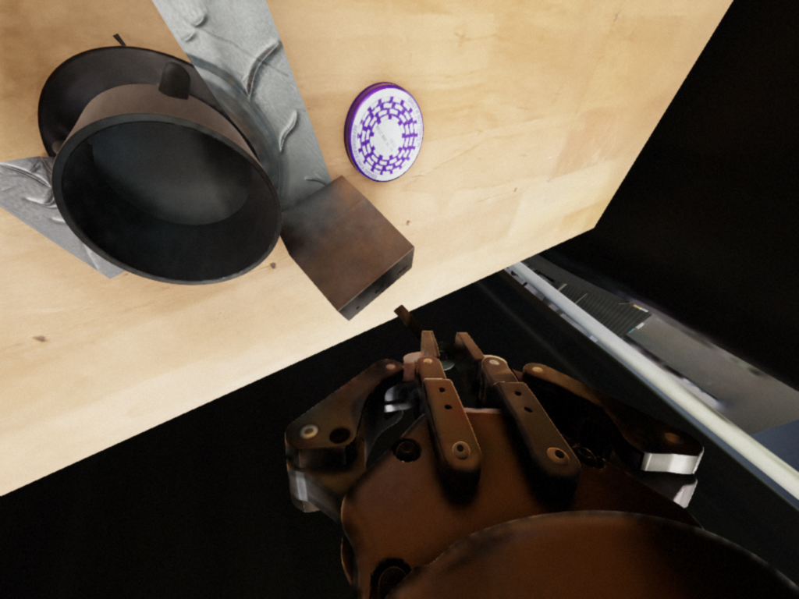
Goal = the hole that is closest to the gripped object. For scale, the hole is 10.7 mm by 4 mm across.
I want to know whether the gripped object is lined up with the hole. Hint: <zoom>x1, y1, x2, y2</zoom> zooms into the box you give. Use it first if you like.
<zoom>340, 250, 440, 350</zoom>
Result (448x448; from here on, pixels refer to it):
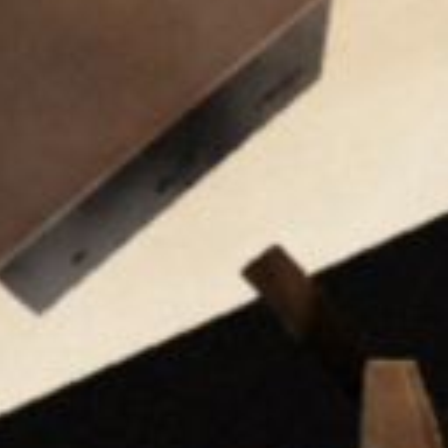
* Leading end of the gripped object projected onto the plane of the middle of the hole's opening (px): (173, 164)
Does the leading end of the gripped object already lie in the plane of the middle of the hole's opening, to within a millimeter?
No
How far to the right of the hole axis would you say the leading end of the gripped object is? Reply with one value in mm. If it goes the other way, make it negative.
-0.2
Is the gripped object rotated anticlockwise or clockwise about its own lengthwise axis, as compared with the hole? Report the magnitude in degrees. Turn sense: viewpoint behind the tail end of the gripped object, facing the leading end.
Can't tell exactly from this view: probably between 21 degrees clockwise and 11 degrees anticlockwise. A closer look or another angle would help.
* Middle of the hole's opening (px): (181, 171)
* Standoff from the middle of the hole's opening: 19.9 mm
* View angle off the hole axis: 75 degrees
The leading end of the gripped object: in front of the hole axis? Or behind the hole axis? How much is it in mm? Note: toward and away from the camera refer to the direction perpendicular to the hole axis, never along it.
Hard to tell from this view: probably between 13.0 mm in front and 3.0 mm in front. A closer look or another angle would help.
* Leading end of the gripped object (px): (256, 255)
